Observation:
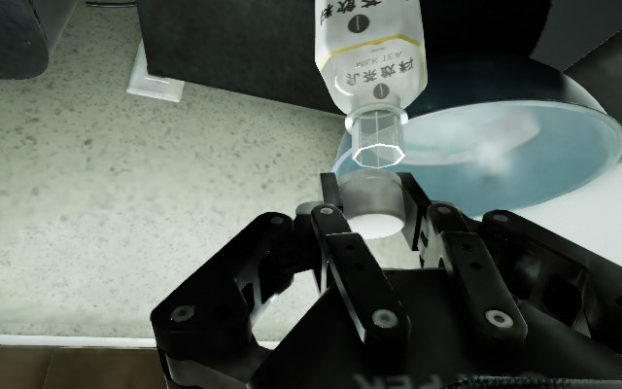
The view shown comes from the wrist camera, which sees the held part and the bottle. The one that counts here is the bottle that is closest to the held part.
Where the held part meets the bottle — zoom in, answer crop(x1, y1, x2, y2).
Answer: crop(290, 90, 450, 250)
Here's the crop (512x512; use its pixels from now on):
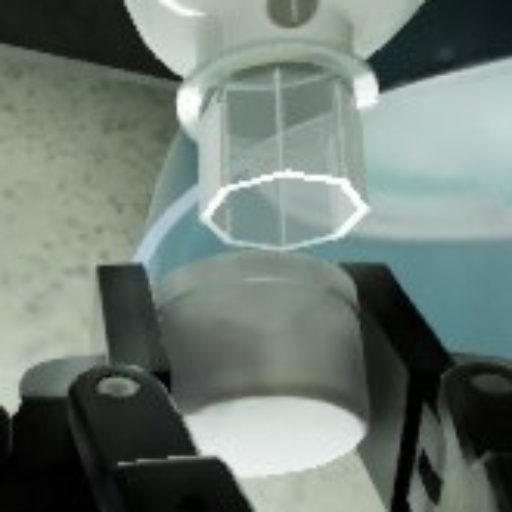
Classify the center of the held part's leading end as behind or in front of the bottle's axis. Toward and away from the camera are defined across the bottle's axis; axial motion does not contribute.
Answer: In front
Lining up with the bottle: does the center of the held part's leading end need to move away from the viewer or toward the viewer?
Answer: Away
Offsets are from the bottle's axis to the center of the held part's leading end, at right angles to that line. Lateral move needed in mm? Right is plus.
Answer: 6.2 mm
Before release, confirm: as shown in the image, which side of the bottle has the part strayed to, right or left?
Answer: Left
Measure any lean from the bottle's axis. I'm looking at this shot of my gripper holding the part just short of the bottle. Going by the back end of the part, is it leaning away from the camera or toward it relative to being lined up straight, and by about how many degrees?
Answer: Toward the camera, 3.1°
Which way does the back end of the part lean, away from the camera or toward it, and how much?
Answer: Toward the camera, 3.1 degrees.
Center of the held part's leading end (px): (247, 302)
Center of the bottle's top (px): (283, 214)
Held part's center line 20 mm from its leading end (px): (258, 427)
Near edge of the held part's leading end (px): (242, 248)
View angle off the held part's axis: 62.4°
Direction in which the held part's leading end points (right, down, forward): [-0.01, -0.90, 0.45]
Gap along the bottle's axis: 18.5 mm
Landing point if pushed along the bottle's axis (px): (242, 193)
